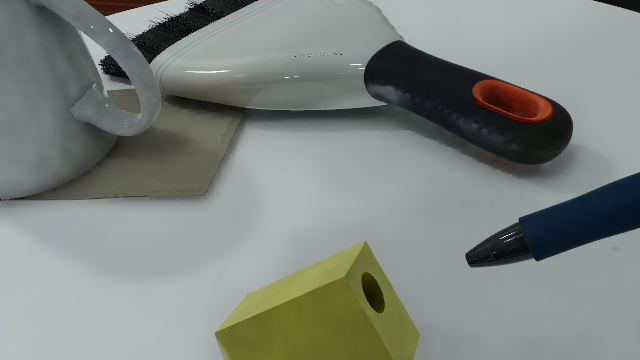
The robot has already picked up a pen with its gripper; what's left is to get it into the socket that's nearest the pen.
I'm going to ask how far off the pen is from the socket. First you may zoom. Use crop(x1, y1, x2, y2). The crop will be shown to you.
crop(280, 0, 640, 360)
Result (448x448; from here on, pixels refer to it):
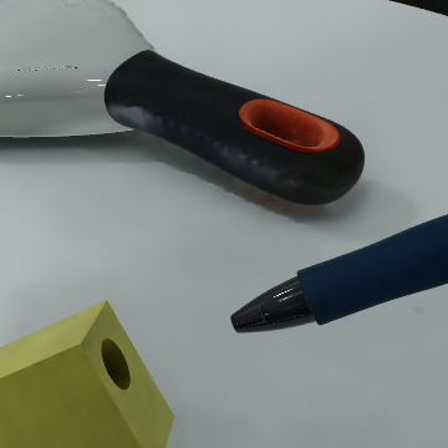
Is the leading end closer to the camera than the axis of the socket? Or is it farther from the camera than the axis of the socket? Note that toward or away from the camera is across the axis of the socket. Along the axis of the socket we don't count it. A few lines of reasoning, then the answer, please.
Leading end at (233,324), socket at (116,363)
Gap along the axis ≈ 29.8 mm
Pushed straight in, it lands at (109,375)
Its miss has a component of 10.4 px closer to the camera
Scale that way ≈ 1.82 px/mm
Offset = 10.4 / 1.82 = 5.7 mm
So: closer
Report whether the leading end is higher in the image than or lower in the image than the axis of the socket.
lower
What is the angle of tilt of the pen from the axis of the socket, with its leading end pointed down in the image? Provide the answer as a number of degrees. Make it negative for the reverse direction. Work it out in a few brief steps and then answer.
Leading end at (233,324)
30 mm back along its center line: (382,272)
If it were straight, that would be at (378,265)
The difference has a component of 8.0 px down in the image
At about 5.41 px/mm, that's 8.0 / 5.41 = 1.5 mm
Its back end leans asin(1.5 / 30) = 3° that way, so its leading end points up in the image
So: -3
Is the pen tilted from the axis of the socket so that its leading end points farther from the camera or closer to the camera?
closer
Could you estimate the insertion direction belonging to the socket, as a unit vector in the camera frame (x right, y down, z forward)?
[-0.82, 0.42, 0.40]
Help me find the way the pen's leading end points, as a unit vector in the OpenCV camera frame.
[-0.87, 0.37, 0.33]
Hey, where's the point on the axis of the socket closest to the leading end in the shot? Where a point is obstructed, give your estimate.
(236,313)
